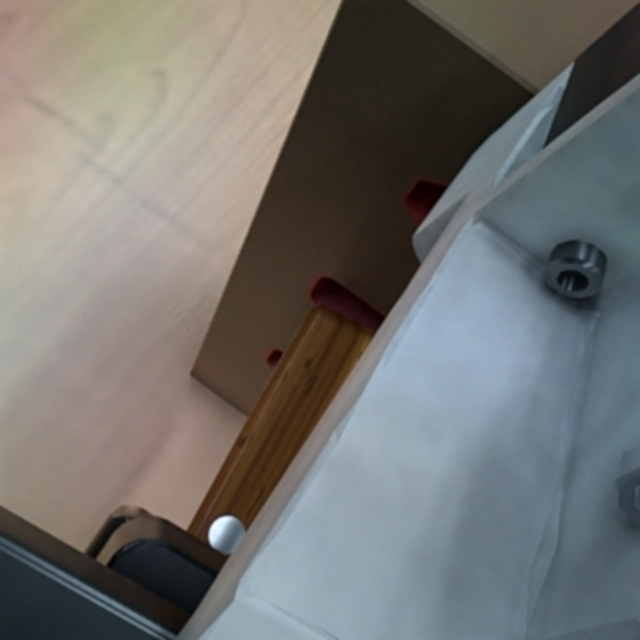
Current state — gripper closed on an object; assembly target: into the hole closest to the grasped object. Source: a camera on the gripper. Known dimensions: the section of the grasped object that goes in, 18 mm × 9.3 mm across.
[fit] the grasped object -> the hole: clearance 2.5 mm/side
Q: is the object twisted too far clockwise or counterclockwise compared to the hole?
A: counterclockwise

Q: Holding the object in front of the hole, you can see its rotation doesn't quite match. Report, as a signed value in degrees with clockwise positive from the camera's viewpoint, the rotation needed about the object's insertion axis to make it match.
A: +7 degrees

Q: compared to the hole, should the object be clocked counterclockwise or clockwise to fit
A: clockwise

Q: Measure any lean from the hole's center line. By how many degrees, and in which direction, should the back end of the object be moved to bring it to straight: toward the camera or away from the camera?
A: 7°, toward the camera

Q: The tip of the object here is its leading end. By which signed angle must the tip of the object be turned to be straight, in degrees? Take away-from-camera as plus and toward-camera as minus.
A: +7°

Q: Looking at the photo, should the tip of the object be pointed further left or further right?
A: It should be pointed further right.
